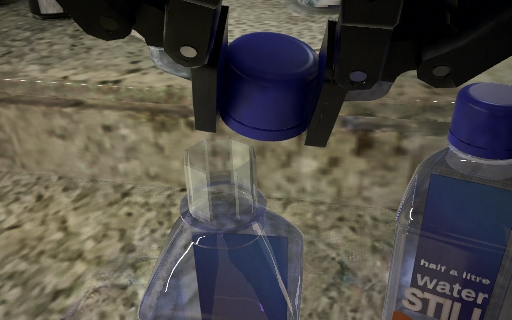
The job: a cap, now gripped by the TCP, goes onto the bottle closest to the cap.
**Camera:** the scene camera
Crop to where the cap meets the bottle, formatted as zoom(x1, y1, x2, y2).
zoom(170, 0, 430, 260)
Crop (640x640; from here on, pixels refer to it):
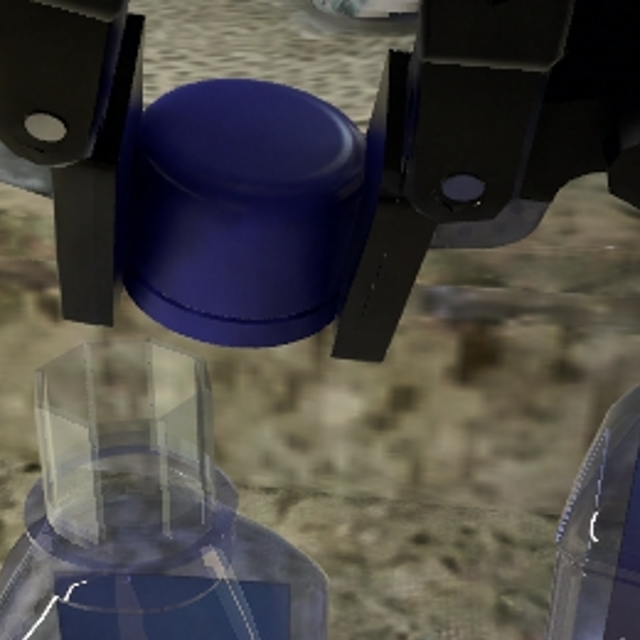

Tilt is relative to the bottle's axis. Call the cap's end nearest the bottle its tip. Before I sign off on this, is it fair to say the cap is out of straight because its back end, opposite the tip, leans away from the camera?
No

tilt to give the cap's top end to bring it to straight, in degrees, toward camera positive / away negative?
-13°

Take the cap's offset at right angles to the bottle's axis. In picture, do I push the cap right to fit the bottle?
No

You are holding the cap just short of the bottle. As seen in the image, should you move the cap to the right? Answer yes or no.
No

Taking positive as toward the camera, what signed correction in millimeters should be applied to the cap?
+4.4 mm

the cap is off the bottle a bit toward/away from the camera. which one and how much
away, 4.4 mm
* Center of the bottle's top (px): (121, 380)
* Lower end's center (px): (233, 273)
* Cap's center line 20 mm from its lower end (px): (253, 147)
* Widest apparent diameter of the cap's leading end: 229 px
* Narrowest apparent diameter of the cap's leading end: 137 px
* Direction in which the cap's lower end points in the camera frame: [-0.11, 0.73, 0.68]
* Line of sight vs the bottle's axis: 60 degrees
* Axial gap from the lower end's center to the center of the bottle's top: 13.7 mm
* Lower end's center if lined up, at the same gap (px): (115, 291)
